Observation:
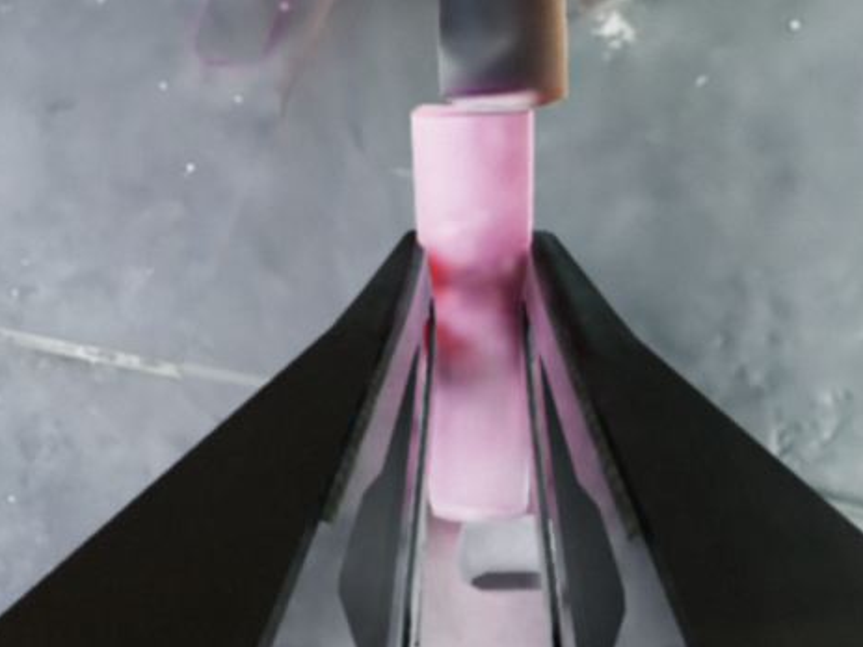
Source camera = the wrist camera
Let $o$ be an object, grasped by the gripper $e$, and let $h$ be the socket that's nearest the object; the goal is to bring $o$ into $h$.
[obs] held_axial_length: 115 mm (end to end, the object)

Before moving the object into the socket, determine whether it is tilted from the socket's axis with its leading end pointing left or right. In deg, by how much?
5° left

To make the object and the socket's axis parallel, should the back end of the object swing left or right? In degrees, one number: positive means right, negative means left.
-5

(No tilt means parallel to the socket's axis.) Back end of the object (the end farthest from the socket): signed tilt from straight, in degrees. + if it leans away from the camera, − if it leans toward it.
13°

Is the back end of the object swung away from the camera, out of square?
Yes

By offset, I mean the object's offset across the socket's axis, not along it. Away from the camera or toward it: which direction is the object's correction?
Toward the camera.

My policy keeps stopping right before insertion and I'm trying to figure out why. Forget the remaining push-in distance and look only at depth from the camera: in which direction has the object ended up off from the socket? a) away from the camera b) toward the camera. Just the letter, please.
a

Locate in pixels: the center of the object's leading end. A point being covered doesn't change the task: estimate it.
[478, 497]

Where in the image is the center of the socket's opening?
[509, 551]

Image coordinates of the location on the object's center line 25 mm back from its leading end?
[476, 402]

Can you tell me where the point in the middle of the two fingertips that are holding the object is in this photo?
[474, 260]

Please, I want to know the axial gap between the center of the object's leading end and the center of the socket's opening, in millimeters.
5.4

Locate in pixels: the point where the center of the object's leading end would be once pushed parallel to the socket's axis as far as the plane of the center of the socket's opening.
[480, 510]

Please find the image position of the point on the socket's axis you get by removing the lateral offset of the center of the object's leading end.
[508, 538]
